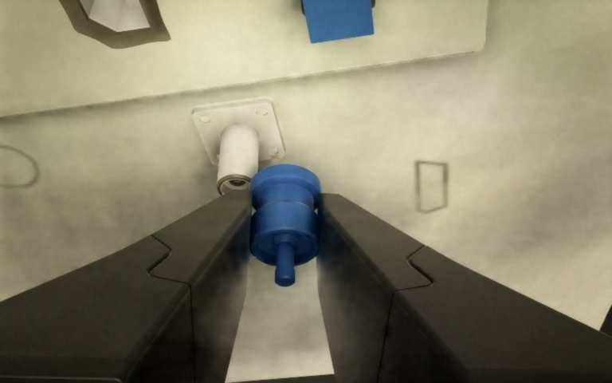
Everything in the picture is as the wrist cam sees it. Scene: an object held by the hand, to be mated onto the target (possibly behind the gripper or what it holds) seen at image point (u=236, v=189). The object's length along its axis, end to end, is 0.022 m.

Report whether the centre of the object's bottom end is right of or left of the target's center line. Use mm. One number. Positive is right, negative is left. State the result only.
9.8
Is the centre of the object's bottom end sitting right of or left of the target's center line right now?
Right
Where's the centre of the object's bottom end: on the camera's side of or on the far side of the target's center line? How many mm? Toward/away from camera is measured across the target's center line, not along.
3.3 mm to the camera's side
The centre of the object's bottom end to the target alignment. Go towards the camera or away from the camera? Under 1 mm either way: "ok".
Away
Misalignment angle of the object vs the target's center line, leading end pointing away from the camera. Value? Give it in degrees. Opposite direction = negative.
0
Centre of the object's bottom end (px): (285, 186)
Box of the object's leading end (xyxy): [249, 162, 321, 208]
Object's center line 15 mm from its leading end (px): (285, 248)
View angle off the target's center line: 51 degrees
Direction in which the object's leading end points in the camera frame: [-0.02, -0.78, 0.63]
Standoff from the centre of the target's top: 1.4 mm
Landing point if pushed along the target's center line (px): (285, 180)
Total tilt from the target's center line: 0 degrees
